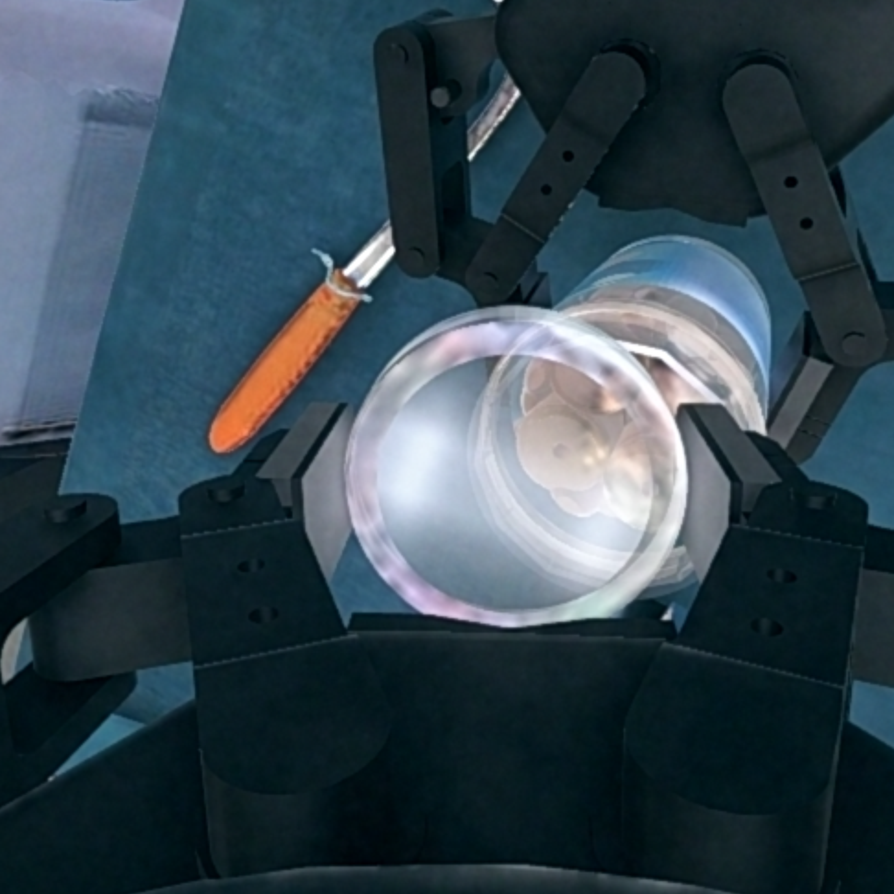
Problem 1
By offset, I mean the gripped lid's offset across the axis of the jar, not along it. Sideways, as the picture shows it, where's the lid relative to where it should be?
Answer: Too far left

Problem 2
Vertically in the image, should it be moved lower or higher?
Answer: Lower

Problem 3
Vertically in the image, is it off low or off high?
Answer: High

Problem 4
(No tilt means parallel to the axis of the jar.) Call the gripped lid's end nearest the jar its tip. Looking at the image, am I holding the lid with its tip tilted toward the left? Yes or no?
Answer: Yes
